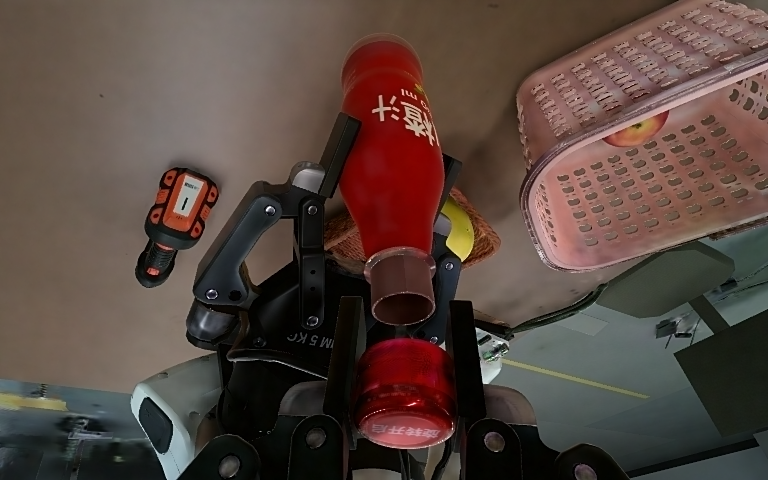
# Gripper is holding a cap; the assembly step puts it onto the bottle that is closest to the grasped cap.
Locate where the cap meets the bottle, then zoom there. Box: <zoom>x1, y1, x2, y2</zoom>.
<zoom>260, 180, 560, 480</zoom>
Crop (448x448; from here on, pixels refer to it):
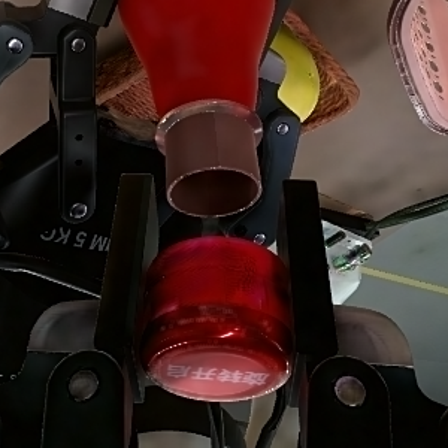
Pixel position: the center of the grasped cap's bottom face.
[217, 276]
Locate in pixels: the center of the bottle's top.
[214, 194]
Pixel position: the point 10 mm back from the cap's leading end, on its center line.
[217, 324]
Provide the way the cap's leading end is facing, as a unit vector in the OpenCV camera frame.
[0.04, -0.66, 0.75]
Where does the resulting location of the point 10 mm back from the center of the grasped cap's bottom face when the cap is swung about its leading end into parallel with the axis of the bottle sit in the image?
[222, 327]
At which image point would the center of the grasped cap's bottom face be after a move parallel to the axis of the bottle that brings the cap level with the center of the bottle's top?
[206, 160]
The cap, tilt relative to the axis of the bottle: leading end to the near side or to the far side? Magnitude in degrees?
Far side, 8°
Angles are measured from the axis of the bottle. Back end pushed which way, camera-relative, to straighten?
Away from the camera.
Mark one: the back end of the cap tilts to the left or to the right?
left
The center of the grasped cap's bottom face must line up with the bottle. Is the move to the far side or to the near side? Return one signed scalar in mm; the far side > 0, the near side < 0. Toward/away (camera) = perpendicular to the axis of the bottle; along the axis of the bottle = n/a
15.0
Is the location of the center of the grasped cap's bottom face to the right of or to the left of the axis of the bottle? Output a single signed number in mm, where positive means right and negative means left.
-1.1
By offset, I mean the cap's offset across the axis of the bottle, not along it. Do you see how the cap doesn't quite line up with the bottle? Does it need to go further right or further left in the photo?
It needs to go further right.
